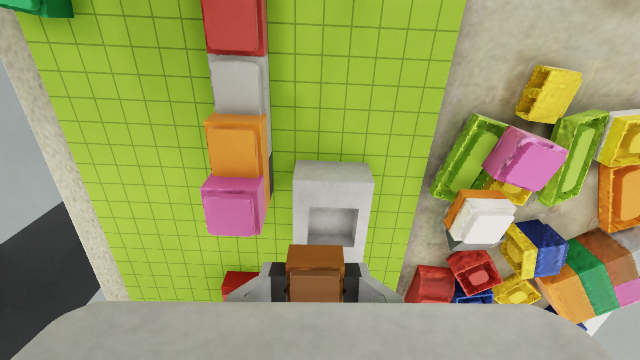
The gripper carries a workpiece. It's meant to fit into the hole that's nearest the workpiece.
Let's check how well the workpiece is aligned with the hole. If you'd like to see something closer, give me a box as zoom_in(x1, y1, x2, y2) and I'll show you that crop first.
zoom_in(240, 180, 380, 320)
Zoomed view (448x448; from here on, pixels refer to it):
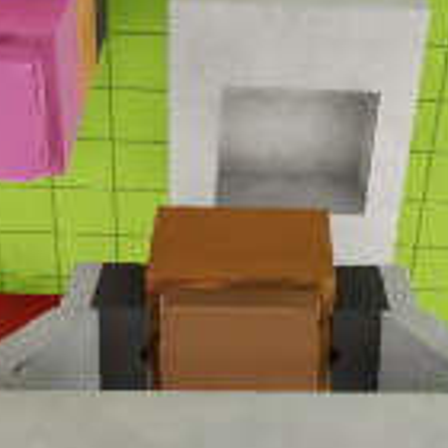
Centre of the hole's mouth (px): (294, 153)
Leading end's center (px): (241, 274)
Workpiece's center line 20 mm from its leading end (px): (238, 353)
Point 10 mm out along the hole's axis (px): (295, 183)
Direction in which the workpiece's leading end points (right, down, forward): [0.01, -0.41, 0.91]
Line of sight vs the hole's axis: 38°
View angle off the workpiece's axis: 41°
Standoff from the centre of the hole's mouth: 29.0 mm
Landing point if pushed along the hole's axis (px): (244, 175)
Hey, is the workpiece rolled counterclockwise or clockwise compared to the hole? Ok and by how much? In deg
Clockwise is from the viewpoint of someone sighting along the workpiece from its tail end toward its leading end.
Counterclockwise, 1°
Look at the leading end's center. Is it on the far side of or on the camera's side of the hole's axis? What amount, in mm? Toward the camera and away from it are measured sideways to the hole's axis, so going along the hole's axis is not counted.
Far side, 6.1 mm
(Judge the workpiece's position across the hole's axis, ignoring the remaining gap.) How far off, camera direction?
6.1 mm too far from the camera.
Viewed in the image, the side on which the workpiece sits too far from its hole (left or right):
Left
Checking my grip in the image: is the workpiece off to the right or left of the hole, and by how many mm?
Left, 10.7 mm
